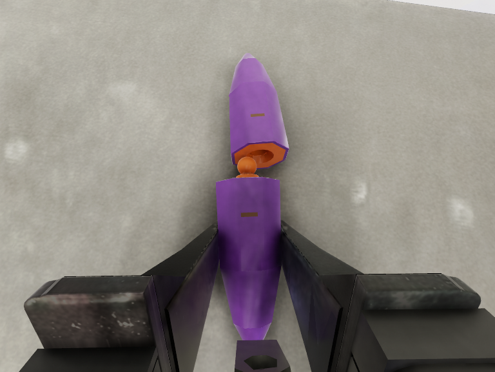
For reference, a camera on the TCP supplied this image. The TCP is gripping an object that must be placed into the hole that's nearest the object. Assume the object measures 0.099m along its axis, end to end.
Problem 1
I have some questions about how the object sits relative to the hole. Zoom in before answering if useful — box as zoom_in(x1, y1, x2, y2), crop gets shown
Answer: zoom_in(200, 120, 300, 220)
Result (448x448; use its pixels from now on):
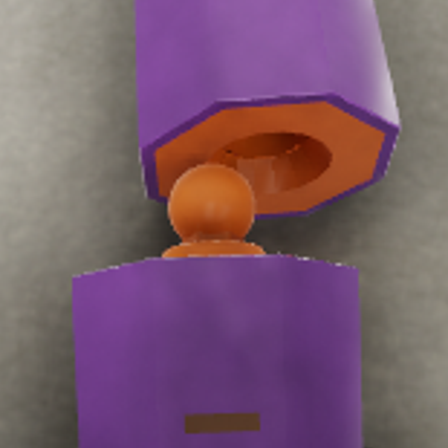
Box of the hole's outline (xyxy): [206, 133, 328, 192]
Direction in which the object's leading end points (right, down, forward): [-0.03, -0.99, 0.15]
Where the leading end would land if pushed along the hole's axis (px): [208, 142]
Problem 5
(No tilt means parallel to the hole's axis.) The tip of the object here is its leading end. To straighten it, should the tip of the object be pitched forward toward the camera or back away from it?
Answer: The tip should be pitched back away from the camera.
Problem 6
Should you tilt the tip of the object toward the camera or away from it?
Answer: away
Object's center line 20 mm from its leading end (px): [215, 321]
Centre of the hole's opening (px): [268, 164]
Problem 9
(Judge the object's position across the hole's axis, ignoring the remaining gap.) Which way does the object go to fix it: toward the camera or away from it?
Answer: Away from the camera, 7.8 mm.
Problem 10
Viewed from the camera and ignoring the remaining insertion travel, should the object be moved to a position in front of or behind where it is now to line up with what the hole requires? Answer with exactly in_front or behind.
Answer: behind
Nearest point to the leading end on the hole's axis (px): [270, 186]
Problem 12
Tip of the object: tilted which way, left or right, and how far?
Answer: 4° to the right
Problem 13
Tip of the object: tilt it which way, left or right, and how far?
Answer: 4° to the left
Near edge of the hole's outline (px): [266, 133]
